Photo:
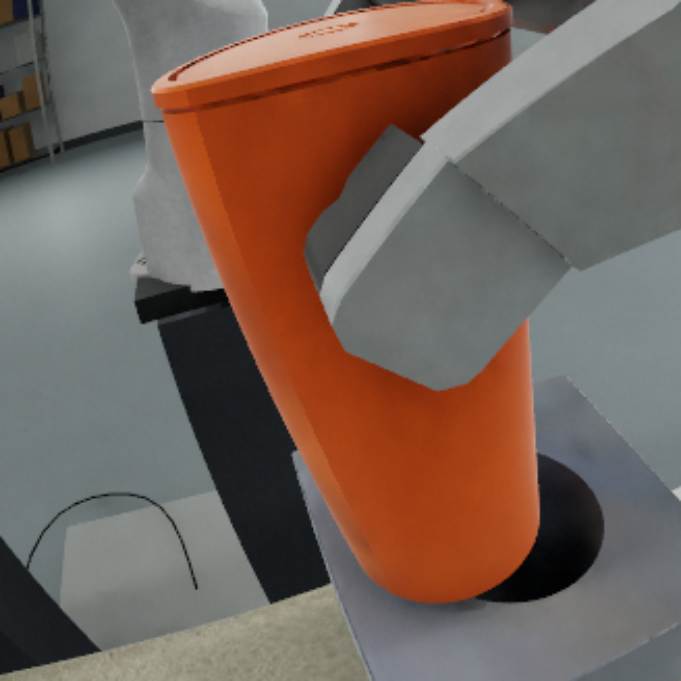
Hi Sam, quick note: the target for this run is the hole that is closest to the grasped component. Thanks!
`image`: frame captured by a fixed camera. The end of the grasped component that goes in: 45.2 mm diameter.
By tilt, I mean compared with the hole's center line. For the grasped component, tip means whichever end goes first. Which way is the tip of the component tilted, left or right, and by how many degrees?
Right, 8 degrees
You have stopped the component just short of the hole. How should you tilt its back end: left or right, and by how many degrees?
Right, 8°
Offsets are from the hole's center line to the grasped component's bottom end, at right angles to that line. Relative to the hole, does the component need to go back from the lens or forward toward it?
Back from the lens, 5 mm.
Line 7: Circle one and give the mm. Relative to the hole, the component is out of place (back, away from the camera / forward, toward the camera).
Forward, toward the camera, 5 mm
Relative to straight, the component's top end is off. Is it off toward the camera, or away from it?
toward
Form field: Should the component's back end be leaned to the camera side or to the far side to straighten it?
The back end should be leaned 5° to the far side.
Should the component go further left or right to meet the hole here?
right
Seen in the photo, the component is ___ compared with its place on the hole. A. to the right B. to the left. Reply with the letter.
B
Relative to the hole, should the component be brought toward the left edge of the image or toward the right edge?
It should be brought toward the right edge.
